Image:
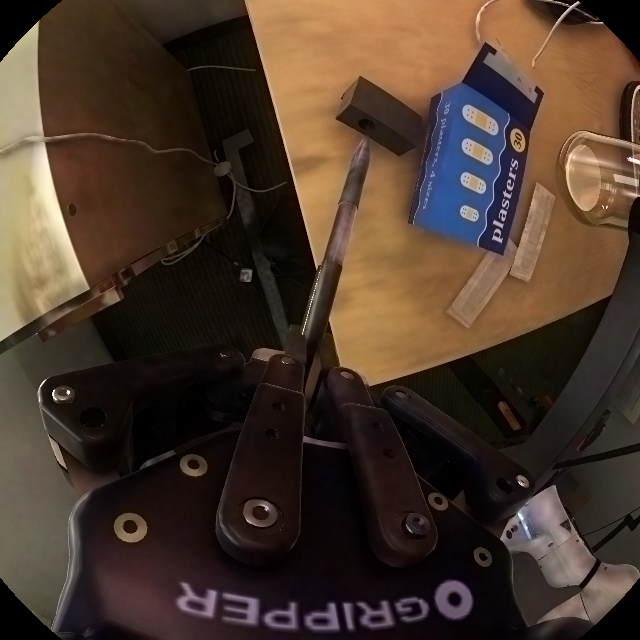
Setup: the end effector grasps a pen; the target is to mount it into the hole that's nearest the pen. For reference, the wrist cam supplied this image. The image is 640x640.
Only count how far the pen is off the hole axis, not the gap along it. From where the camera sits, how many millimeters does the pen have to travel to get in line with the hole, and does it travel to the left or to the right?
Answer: 2 mm, to the left

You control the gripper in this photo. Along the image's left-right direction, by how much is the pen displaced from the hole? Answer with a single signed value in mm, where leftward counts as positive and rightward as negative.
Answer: -2 mm

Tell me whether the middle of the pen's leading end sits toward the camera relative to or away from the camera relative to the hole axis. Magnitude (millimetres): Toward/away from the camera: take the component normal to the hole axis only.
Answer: 0 mm

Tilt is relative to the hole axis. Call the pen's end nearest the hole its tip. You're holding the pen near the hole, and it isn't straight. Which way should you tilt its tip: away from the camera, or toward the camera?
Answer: toward

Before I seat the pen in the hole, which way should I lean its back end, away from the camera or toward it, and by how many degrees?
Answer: Away from the camera, by 3 degrees.

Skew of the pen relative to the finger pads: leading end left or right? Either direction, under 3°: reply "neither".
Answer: neither

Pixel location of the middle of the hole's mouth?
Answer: (366, 124)

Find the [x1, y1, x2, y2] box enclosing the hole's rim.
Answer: [358, 119, 375, 130]

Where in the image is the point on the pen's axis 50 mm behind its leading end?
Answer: (348, 205)

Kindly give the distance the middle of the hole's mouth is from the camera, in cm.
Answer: 17.8 cm

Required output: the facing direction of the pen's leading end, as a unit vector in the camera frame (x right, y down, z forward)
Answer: [0.26, -0.96, 0.10]

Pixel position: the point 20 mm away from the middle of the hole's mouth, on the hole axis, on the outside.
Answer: (360, 148)

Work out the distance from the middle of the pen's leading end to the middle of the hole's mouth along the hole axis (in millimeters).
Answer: 9 mm

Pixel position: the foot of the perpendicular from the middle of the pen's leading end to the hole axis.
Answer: (363, 134)

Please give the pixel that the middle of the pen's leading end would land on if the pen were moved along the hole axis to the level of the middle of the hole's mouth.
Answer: (370, 125)

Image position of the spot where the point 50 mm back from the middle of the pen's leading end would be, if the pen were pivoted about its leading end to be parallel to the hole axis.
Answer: (348, 208)
